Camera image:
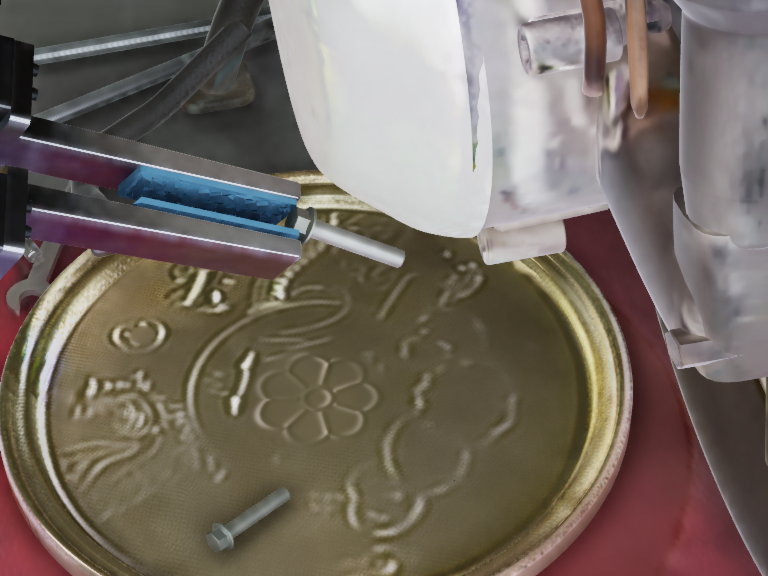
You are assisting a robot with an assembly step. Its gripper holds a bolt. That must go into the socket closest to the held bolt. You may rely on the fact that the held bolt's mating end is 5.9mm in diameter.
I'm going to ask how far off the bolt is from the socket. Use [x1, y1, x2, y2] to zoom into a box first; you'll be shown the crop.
[270, 90, 540, 360]
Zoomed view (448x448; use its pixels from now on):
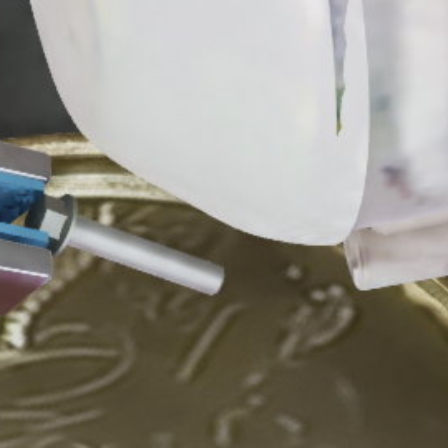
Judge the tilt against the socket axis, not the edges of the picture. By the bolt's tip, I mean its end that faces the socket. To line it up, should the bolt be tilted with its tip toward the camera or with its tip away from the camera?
Tilt it 19.5° with its tip toward the camera.
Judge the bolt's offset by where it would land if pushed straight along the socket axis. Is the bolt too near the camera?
Yes
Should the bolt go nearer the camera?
No
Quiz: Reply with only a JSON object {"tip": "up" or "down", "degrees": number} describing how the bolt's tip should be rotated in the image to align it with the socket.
{"tip": "up", "degrees": 27.0}
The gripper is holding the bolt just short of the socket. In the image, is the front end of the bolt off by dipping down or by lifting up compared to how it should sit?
down
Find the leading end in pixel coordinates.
(217, 281)
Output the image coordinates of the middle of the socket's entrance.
(352, 252)
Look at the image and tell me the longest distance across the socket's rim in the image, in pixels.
33 px
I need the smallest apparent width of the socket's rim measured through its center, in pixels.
7 px
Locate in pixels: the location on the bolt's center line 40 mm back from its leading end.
(33, 216)
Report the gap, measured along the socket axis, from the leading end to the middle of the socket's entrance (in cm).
2.86 cm
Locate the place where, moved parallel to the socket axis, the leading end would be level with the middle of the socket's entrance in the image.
(362, 253)
